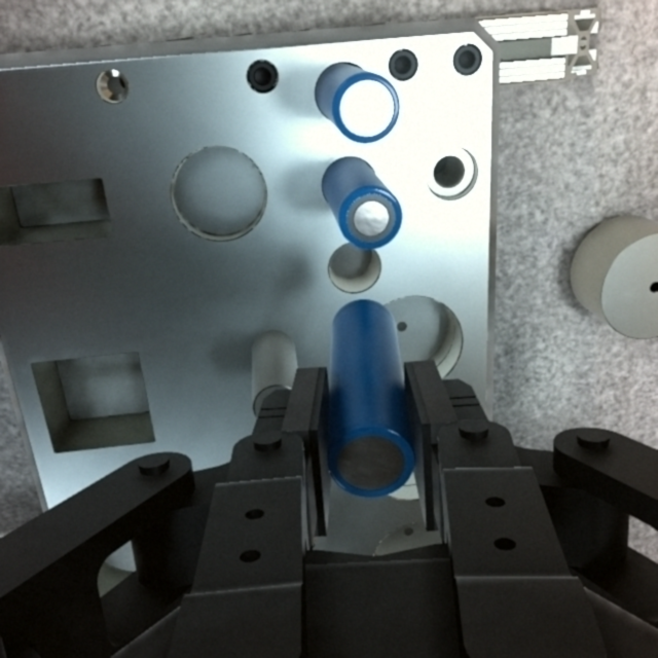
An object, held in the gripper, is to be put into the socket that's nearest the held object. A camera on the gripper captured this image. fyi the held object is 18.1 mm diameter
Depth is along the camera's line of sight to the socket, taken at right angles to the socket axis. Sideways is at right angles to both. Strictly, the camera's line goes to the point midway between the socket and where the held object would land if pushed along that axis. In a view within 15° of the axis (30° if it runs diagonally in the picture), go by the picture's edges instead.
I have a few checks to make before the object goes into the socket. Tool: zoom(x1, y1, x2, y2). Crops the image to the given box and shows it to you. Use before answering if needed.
zoom(260, 160, 600, 500)
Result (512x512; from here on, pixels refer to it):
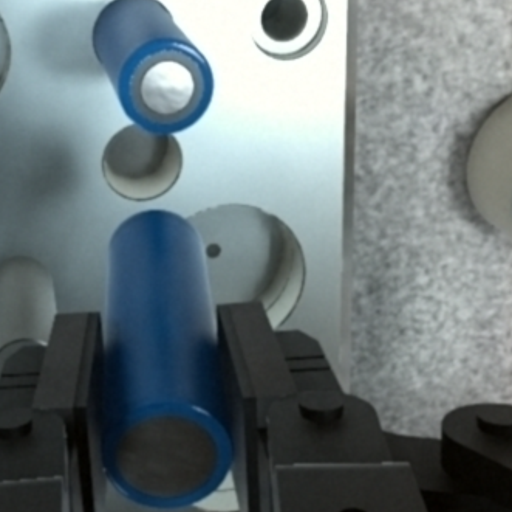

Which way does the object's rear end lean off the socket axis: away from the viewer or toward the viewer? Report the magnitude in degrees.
1° away

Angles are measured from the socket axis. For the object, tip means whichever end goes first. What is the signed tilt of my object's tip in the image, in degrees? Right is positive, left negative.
8°

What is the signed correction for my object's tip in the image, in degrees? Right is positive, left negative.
-8°

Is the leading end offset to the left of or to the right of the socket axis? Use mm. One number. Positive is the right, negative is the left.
-4.9

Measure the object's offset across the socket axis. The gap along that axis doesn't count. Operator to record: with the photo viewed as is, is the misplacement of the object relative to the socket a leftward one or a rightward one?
Leftward
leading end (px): (155,251)
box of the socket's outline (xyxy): [104, 124, 180, 198]
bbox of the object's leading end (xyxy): [107, 207, 203, 293]
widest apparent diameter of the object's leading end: 96 px
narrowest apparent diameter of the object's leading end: 86 px
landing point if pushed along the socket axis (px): (120,163)
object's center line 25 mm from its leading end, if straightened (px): (177,308)
